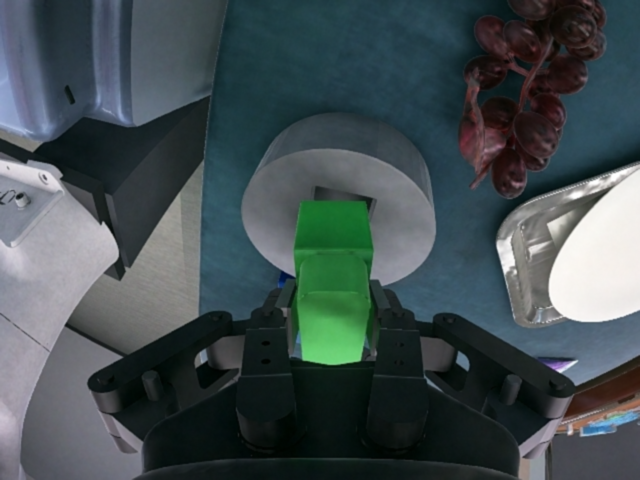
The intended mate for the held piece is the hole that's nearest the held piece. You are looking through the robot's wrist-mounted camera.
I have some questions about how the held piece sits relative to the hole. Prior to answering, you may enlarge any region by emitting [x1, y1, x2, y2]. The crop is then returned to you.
[210, 110, 480, 380]
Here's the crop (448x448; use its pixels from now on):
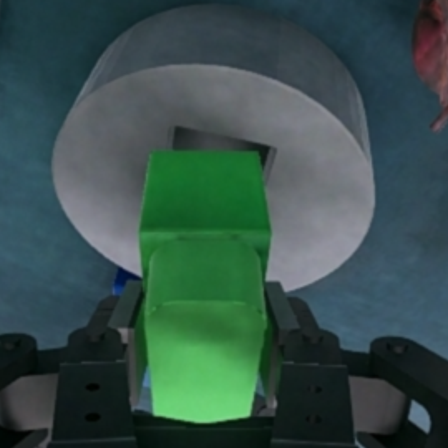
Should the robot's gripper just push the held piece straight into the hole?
Not yet. Swing the held piece's tail end 8° to the left and 10° away from the viewer, pivoting on its leading end. Turn it 8° clockwise, as seen from its tail end. Move the held piece 1.6 mm away from the viewer. Then push it straight in.
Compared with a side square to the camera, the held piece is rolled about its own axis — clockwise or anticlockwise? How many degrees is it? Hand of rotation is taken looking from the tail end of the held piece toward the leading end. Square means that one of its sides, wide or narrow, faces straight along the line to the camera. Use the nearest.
1° clockwise
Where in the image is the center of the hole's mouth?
[208, 207]
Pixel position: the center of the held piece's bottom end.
[203, 232]
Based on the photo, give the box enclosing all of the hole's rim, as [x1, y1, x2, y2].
[153, 124, 279, 270]
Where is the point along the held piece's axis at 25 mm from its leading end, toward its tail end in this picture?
[203, 287]
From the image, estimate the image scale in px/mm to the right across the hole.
2.9
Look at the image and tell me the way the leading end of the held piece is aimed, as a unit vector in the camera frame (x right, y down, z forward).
[0.03, -0.64, 0.77]
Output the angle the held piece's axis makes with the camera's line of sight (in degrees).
41
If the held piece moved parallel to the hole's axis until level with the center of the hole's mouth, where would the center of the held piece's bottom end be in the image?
[208, 204]
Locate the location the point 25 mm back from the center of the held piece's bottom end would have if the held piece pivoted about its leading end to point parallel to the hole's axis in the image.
[190, 294]
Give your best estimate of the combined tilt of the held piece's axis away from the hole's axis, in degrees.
12
